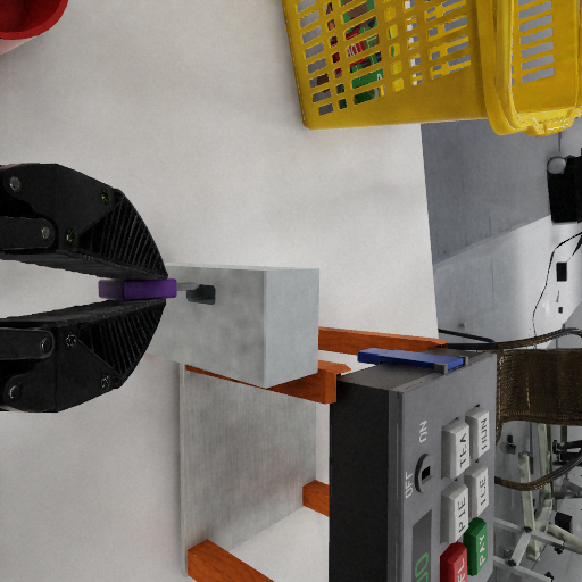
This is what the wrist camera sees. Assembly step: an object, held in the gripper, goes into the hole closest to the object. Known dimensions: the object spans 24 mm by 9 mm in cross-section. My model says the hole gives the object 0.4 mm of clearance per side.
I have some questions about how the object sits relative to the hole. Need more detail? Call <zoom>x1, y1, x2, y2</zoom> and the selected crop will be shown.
<zoom>20, 180, 220, 380</zoom>
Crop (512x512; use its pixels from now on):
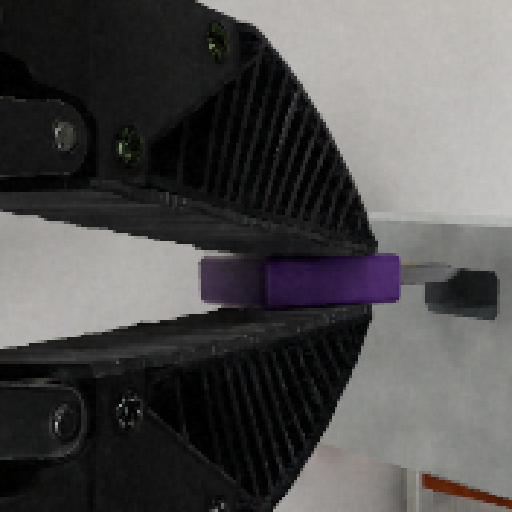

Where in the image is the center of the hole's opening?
[460, 292]

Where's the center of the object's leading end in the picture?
[447, 271]

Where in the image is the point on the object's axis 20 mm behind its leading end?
[358, 275]

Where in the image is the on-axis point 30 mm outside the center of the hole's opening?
[326, 301]

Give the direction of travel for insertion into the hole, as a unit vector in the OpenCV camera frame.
[0.67, -0.05, 0.74]

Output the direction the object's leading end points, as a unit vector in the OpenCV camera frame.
[0.67, -0.05, 0.74]

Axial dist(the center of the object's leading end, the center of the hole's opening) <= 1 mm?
no

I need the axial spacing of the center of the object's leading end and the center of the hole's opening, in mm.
5 mm

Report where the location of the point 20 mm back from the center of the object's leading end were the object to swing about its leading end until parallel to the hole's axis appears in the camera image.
[358, 275]

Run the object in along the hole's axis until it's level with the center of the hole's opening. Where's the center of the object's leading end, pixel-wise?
[467, 270]

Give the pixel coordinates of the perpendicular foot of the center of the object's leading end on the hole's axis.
[440, 293]

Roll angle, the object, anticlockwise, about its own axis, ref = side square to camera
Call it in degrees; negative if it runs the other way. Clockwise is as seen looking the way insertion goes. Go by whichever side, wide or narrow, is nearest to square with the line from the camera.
-4

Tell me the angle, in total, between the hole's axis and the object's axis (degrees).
0°
